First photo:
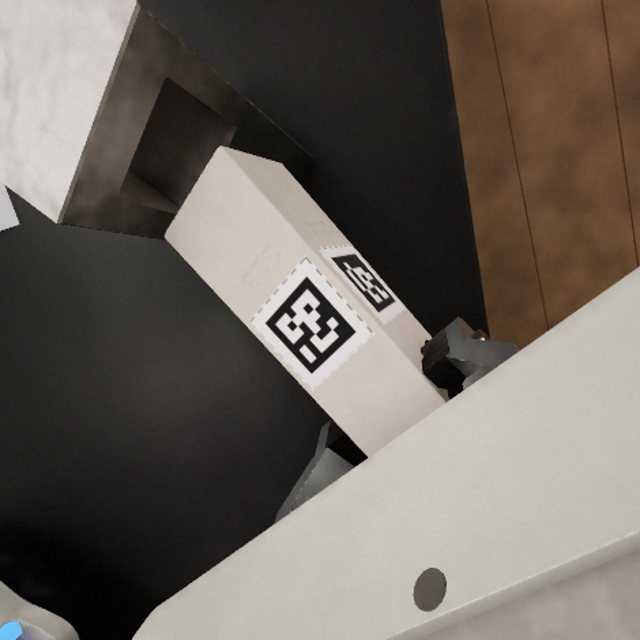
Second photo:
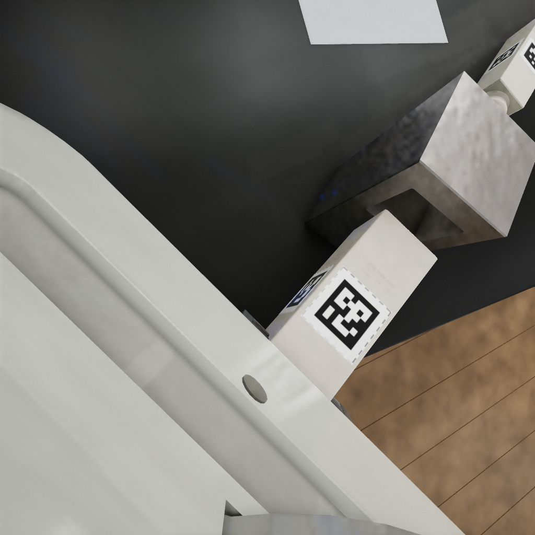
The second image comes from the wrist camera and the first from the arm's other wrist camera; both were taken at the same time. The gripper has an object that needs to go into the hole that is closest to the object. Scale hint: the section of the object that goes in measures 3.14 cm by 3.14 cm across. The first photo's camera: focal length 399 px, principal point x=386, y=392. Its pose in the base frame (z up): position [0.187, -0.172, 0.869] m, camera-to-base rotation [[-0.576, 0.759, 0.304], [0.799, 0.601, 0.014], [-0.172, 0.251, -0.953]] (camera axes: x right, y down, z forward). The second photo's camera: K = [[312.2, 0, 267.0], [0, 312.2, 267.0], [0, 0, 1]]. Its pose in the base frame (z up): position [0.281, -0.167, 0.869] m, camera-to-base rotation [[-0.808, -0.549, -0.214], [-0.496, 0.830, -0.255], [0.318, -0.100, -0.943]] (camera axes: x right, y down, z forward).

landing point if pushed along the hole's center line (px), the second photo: x=403, y=219
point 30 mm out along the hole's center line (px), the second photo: x=386, y=271
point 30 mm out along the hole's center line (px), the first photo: x=265, y=222
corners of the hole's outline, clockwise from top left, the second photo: x=365, y=209, x=412, y=187, x=464, y=232, x=409, y=244
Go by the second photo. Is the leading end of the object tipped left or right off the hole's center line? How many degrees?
right, 11 deg
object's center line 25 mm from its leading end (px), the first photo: x=282, y=261
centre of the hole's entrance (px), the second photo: x=411, y=219
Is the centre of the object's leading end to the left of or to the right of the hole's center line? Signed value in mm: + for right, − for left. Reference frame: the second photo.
-3
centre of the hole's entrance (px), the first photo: x=182, y=159
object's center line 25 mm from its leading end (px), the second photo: x=361, y=279
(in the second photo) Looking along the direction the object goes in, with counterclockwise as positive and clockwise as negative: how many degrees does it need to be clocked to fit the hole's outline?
-9°
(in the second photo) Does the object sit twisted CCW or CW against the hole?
It sits twisted 9° CCW.
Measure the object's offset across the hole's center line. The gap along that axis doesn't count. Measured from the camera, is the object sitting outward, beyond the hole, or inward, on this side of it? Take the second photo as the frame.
Outward
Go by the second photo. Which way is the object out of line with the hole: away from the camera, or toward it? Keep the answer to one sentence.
It is out of line away from the camera.
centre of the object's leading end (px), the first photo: x=224, y=196
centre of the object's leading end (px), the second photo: x=392, y=242
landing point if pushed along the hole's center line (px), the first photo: x=187, y=168
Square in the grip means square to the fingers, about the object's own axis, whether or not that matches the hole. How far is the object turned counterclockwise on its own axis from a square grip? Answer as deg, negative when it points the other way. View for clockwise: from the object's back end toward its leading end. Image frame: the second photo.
1
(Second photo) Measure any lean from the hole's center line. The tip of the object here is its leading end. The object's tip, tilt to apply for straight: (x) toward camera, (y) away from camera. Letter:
x
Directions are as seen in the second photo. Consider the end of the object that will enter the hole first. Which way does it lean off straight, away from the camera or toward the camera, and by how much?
Away from the camera, 5°
